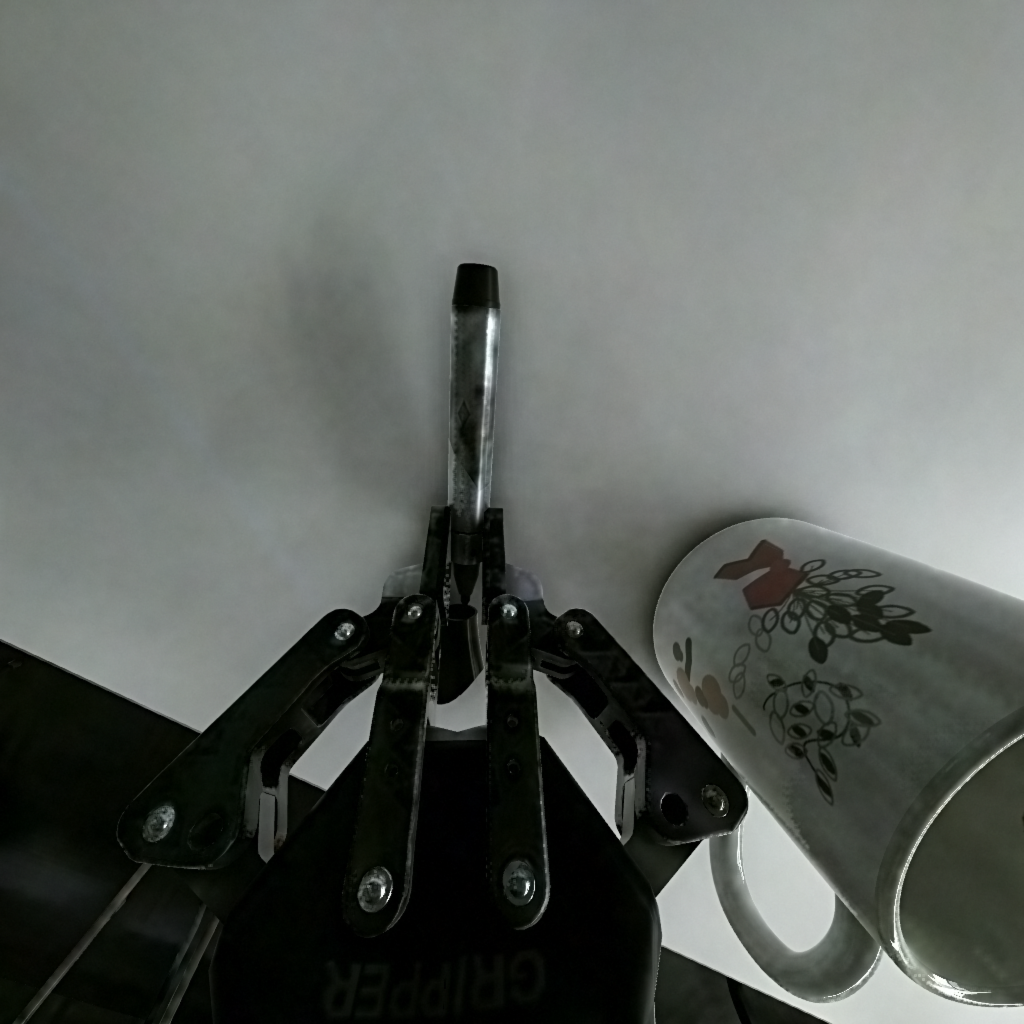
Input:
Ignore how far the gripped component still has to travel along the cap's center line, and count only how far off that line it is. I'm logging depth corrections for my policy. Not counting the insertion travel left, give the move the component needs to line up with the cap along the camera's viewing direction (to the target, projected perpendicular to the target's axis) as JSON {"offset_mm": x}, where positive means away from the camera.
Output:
{"offset_mm": -3}
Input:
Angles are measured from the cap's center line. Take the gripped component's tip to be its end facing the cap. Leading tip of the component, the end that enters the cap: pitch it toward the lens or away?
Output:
Toward the lens
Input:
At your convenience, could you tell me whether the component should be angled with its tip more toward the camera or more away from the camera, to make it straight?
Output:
Toward
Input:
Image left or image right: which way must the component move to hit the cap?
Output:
Image left
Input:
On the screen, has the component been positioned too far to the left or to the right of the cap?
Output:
It has been positioned too far to the right.
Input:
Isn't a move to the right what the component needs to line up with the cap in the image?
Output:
No
